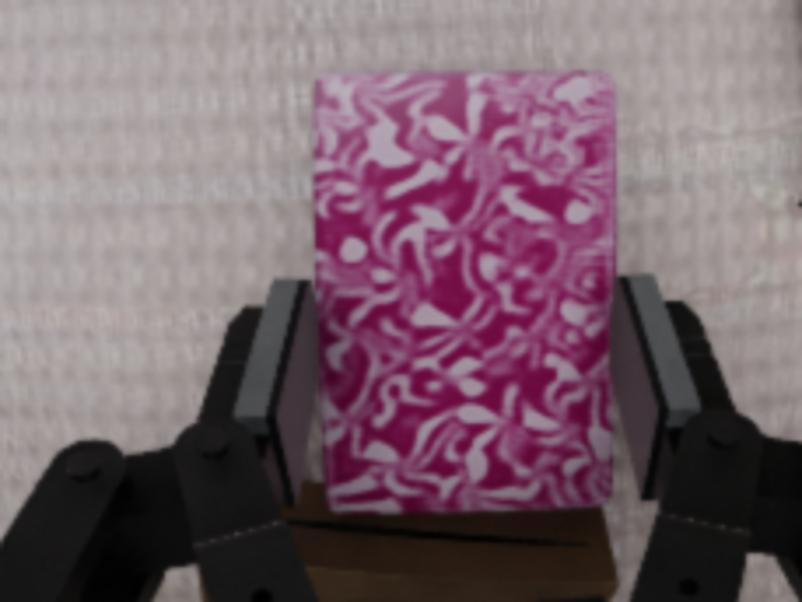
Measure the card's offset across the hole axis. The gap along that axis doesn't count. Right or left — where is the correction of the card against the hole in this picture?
Left
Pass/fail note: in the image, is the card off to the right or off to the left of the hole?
Off to the right
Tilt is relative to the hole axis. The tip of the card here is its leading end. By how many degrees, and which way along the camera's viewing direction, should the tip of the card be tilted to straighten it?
26° away from the camera
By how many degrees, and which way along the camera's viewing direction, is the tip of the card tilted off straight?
26° toward the camera
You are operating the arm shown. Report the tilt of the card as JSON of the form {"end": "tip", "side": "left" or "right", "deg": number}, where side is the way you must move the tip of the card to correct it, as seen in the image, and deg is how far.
{"end": "tip", "side": "left", "deg": 14}
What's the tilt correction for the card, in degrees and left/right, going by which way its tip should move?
14° left
